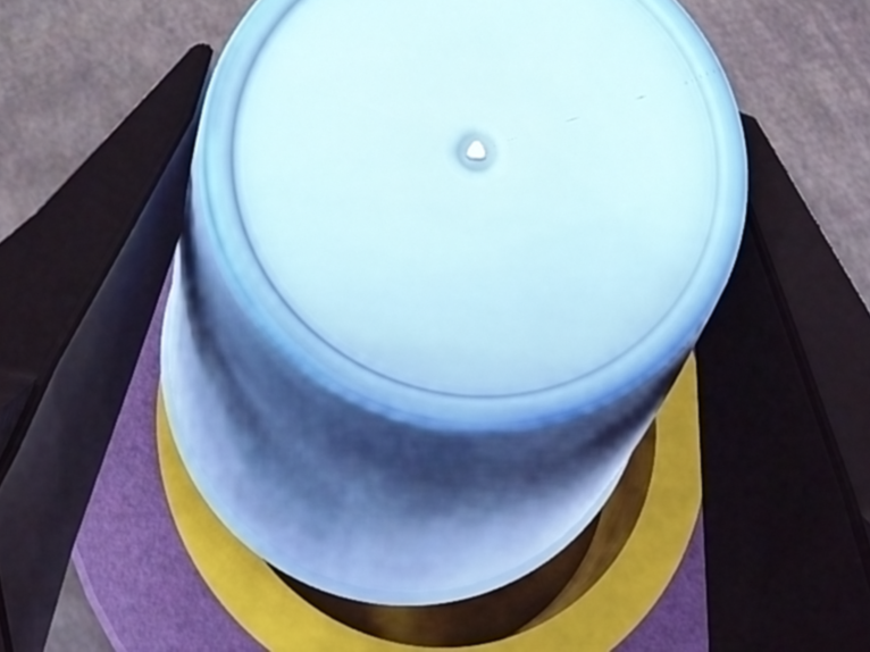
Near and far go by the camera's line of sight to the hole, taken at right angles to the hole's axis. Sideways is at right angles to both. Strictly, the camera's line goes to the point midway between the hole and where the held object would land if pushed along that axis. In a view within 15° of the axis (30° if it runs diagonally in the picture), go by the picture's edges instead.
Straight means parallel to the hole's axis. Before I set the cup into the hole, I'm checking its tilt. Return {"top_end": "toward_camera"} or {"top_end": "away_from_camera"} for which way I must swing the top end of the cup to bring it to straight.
{"top_end": "away_from_camera"}

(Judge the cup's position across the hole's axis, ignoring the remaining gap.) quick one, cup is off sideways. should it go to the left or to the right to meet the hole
to the right
